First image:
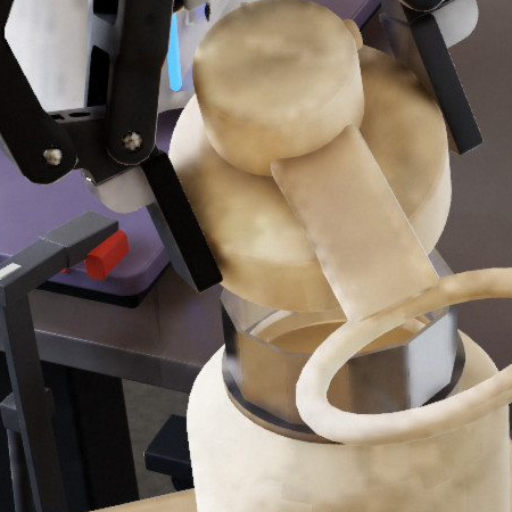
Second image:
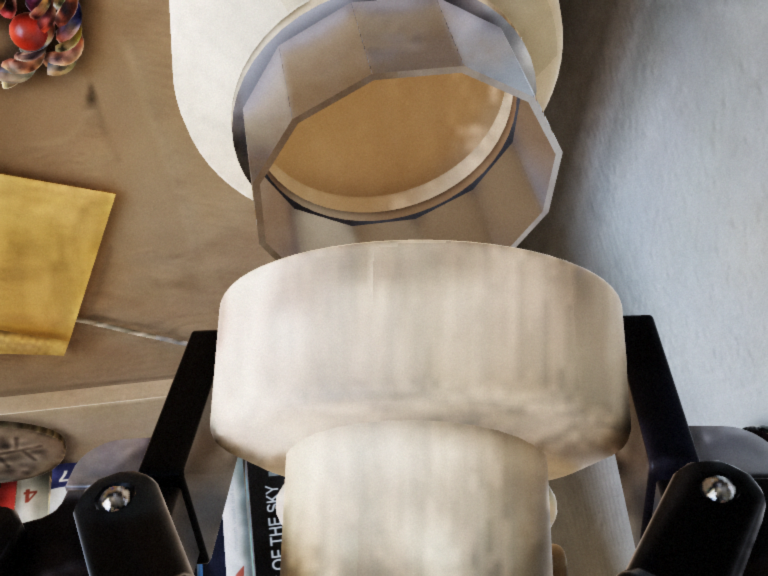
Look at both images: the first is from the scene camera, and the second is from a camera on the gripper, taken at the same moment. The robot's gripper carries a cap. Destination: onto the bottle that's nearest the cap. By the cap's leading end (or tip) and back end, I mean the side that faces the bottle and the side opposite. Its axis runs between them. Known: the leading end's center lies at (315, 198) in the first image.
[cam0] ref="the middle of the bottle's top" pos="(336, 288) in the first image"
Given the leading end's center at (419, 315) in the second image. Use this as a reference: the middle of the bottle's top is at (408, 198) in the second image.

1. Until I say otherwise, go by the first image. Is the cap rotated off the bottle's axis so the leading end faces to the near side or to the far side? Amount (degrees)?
23.4 deg to the far side

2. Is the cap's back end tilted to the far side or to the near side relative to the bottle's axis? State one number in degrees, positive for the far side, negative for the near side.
-23.4
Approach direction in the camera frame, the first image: [0.12, 0.82, 0.56]
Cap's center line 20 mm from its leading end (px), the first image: (306, 154)
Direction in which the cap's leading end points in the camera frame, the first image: [0.19, 0.52, 0.83]
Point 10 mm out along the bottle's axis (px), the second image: (418, 233)
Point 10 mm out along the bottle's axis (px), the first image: (334, 257)
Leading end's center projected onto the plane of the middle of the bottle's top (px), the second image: (387, 201)
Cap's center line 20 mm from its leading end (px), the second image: (419, 426)

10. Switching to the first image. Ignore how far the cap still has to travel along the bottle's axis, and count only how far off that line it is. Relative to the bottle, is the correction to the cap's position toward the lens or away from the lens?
Away from the lens

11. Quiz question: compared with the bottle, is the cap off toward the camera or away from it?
Toward it

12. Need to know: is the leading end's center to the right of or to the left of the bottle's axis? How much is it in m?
0.004 m left

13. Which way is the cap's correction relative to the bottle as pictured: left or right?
Right

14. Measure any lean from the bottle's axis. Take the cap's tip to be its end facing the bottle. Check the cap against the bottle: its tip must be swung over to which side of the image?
Left

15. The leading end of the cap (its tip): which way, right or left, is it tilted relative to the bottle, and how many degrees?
Right, 3.7°
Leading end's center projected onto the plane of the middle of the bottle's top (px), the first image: (322, 292)

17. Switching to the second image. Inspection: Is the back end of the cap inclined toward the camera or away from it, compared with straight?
The back end is inclined 18.5° away from the camera.

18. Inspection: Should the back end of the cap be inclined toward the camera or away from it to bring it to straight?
The back end should be inclined 18.5° toward the camera.

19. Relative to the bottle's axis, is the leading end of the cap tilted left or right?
Right
